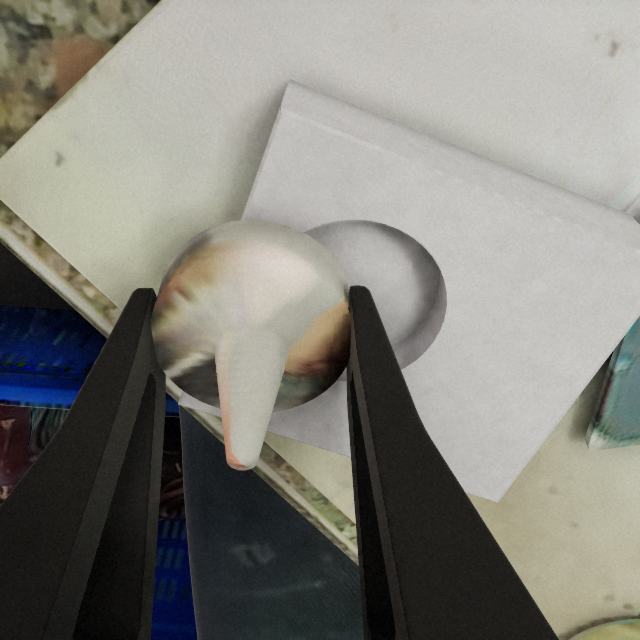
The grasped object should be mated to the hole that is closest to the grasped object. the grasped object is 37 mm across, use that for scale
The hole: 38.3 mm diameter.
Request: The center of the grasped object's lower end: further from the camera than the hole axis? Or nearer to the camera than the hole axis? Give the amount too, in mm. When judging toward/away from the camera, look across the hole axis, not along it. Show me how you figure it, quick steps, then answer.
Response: Leading end at (255, 300), hole at (352, 306)
Gap along the axis ≈ 3.9 mm
Pushed straight in, it lands at (258, 291)
Its miss has a component of 6.4 px nearer to the camera
Scale that way ≈ 4.24 px/mm
Offset = 6.4 / 4.24 = 1.5 mm
Answer: nearer, 1.5 mm
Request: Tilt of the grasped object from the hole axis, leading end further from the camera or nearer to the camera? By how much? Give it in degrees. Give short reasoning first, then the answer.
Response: If it were straight, the grasped object would be seen about 31° from end-on
It's seen about 36° from end-on
Its rear end leans 36 - 31 = 5° further from the camera, so its leading end points nearer to the camera
Answer: nearer, 5 degrees
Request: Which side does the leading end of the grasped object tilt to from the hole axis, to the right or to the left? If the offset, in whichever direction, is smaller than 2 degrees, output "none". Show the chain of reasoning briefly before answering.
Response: Leading end at (255, 300)
30 mm back along its center line: (246, 408)
If it were straight, that would be at (235, 394)
The difference has a component of 12.0 px to the right
At about 6.22 px/mm, that's 12.0 / 6.22 = 1.9 mm
Its rear end leans asin(1.9 / 30) = 4° that way, so its leading end points to the left
Answer: left
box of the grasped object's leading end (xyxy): [160, 218, 348, 370]
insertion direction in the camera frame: [0.03, -0.53, 0.85]
